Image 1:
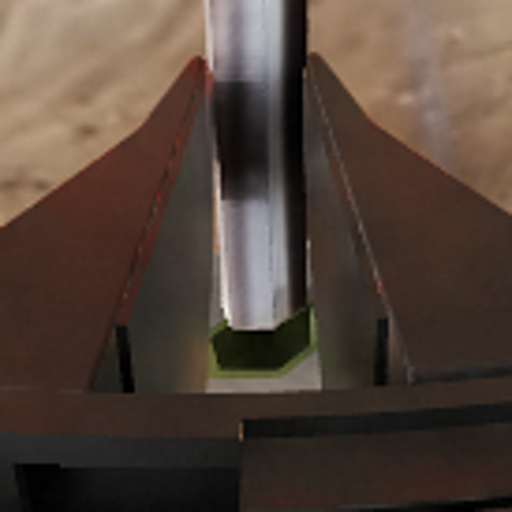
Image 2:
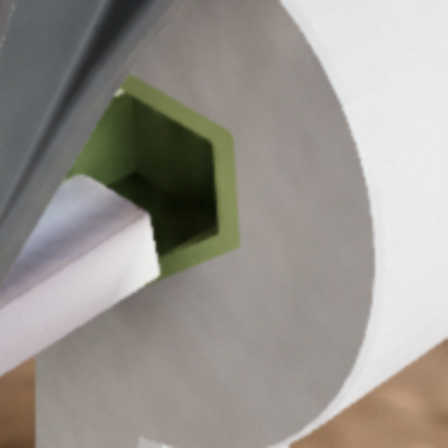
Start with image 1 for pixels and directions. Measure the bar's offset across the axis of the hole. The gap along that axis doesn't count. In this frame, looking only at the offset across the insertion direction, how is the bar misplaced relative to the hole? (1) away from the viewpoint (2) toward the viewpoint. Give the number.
1
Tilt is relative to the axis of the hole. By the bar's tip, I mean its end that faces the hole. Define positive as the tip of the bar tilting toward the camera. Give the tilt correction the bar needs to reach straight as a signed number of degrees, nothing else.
-3
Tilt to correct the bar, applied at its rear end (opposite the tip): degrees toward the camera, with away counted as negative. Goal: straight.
3°
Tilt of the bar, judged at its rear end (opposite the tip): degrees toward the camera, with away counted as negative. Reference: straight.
-3°
